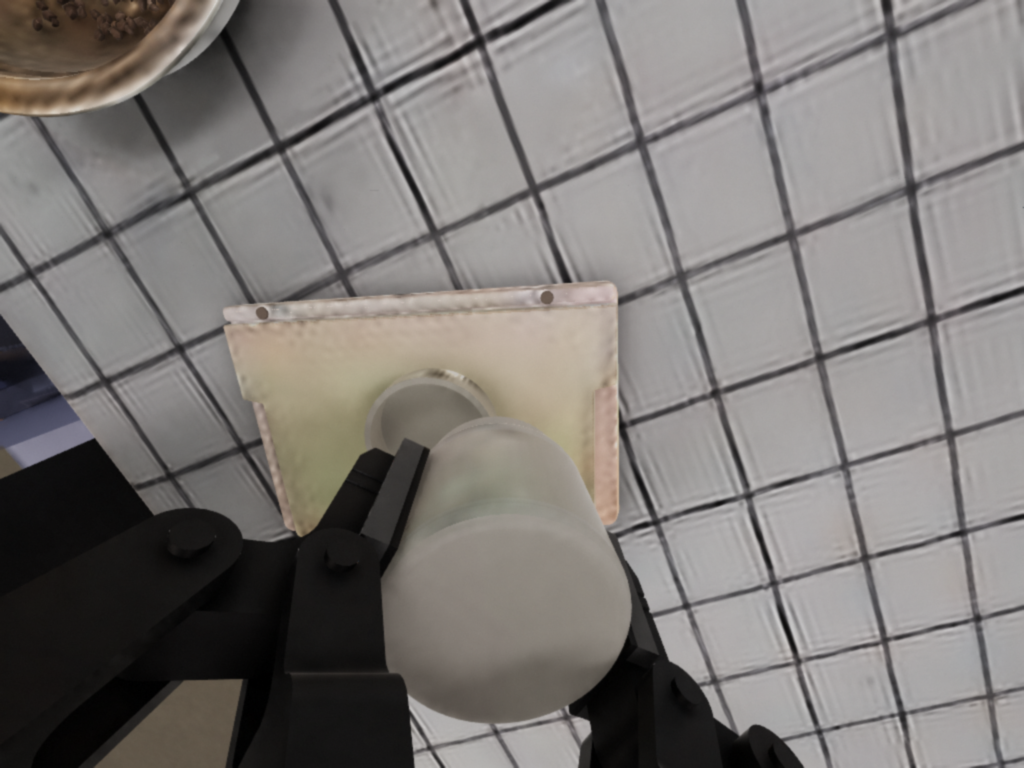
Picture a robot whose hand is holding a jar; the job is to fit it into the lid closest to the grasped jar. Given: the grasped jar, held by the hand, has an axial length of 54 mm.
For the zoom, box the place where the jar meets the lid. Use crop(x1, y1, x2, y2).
crop(260, 350, 670, 760)
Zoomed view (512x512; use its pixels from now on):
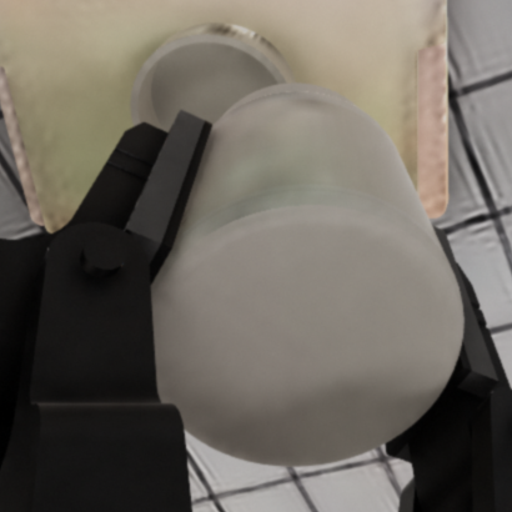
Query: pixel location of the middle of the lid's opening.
[212, 114]
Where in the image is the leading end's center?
[293, 166]
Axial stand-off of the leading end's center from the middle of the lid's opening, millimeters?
25 mm
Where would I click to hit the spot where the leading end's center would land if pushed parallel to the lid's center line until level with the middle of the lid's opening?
[302, 119]
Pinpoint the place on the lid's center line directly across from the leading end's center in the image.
[187, 159]
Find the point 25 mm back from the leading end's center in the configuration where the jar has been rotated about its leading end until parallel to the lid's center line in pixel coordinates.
[282, 232]
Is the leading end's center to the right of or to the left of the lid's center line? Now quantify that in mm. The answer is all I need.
24 mm right
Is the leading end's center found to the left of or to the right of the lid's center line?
right
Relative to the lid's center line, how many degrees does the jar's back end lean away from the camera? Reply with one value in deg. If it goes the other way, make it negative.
-4
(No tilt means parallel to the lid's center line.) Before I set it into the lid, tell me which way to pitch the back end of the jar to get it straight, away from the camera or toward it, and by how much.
Away from the camera by 4°
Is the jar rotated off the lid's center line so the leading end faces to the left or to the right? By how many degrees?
6° left
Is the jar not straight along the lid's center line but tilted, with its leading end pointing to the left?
yes
